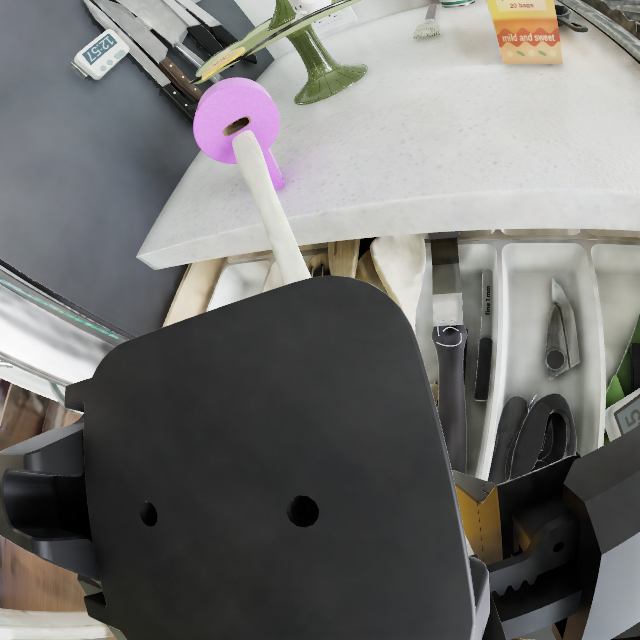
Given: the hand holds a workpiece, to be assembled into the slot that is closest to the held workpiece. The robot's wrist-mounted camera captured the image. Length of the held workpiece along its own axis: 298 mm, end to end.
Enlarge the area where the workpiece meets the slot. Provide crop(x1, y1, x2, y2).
crop(190, 90, 290, 190)
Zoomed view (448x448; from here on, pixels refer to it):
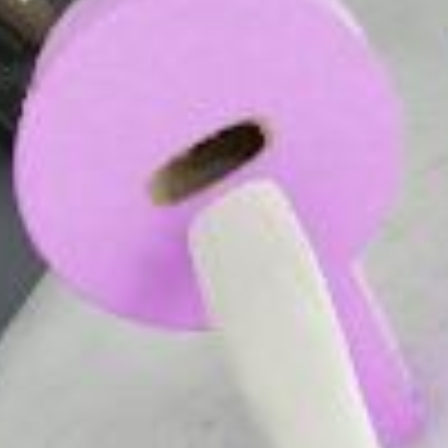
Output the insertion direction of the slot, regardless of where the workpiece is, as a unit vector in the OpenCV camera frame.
[-0.26, -0.78, 0.58]
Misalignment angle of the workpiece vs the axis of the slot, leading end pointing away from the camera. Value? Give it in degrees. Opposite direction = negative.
-14
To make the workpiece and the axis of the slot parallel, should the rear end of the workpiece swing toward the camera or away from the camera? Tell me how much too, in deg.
toward, 14°
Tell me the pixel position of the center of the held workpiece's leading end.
(229, 201)
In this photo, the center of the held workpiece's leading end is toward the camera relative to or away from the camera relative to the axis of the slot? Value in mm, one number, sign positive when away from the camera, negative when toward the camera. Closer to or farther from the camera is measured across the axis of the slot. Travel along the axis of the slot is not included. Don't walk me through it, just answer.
3.6
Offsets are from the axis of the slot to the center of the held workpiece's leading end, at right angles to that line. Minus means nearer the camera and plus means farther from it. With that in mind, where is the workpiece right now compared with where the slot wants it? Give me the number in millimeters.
+3.6 mm
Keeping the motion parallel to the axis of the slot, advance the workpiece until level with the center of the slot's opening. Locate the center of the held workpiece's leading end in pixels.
(225, 176)
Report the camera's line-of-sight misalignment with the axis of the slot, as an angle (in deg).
18°
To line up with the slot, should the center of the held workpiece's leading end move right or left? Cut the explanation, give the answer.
left
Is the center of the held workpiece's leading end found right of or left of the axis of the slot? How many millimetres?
right, 2.5 mm
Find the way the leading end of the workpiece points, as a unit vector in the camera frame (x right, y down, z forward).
[-0.34, -0.87, 0.35]
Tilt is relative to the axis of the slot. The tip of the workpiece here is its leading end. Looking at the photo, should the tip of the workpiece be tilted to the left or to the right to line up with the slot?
To the right.
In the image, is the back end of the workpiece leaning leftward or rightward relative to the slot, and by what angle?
Rightward, 5°
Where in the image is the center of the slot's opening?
(209, 161)
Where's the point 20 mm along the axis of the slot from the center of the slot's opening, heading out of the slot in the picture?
(214, 194)
